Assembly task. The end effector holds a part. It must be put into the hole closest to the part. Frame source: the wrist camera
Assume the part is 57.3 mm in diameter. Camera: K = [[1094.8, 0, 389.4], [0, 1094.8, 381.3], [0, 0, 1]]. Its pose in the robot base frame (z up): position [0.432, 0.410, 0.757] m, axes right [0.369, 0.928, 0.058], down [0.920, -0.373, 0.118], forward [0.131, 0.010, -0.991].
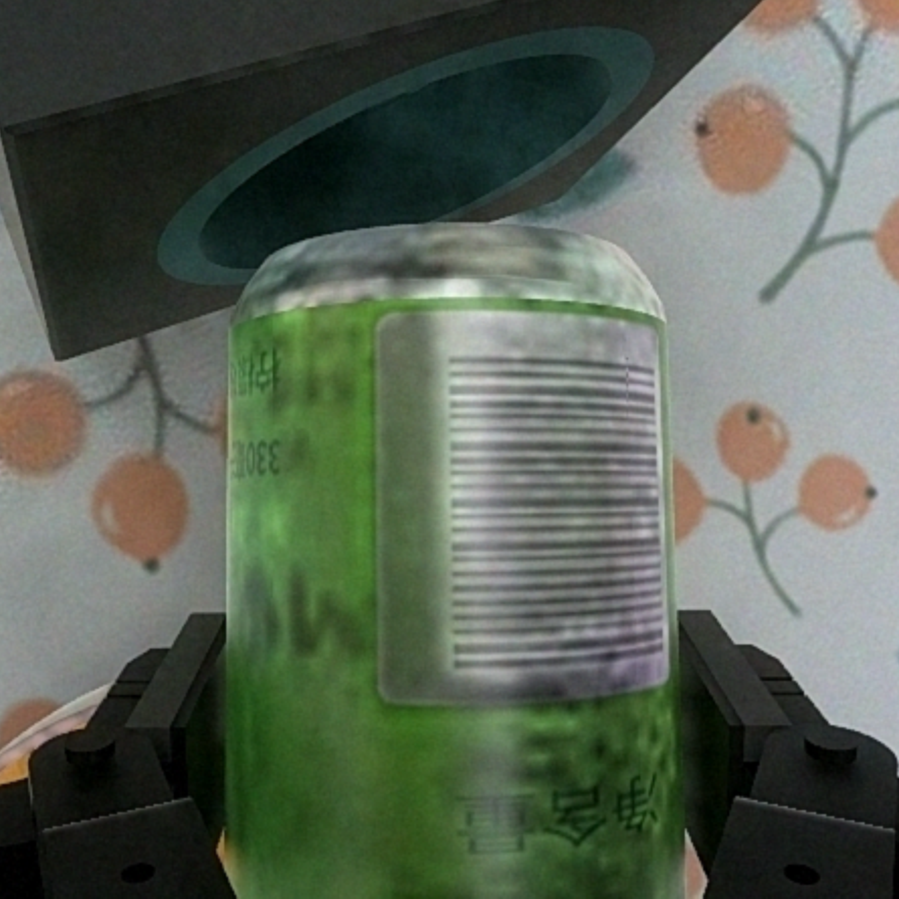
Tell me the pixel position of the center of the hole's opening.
(407, 175)

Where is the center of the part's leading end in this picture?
(444, 267)

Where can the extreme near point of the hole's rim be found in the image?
(377, 103)

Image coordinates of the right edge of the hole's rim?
(613, 86)

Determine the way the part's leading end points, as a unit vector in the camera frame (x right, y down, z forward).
[-0.01, -0.99, 0.11]

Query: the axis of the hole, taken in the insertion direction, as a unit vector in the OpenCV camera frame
[-0.37, -0.92, 0.12]

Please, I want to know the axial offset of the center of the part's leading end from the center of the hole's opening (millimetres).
13.0 mm

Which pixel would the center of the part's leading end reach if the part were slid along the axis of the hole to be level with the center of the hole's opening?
(408, 180)

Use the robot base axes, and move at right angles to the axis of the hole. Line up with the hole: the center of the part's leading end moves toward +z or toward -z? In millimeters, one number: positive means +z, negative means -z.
+2.4

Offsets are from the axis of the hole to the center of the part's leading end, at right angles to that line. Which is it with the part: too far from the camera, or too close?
Too far from the camera, 2.5 mm.

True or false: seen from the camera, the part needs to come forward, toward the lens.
True

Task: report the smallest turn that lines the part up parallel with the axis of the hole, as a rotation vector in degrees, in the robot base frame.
[-5, 0, 21]

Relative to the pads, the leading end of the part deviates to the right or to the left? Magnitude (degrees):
0 deg

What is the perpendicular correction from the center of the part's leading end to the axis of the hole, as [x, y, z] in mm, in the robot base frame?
[-0.6, -0.1, 2.4]

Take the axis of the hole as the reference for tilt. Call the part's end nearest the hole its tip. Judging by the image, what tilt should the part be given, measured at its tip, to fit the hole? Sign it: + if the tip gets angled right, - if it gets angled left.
-21°

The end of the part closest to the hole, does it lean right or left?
It leans right.

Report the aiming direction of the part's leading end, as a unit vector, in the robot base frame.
[-0.90, 0.36, -0.22]

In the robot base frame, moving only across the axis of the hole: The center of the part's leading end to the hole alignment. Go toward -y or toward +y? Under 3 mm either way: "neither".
neither
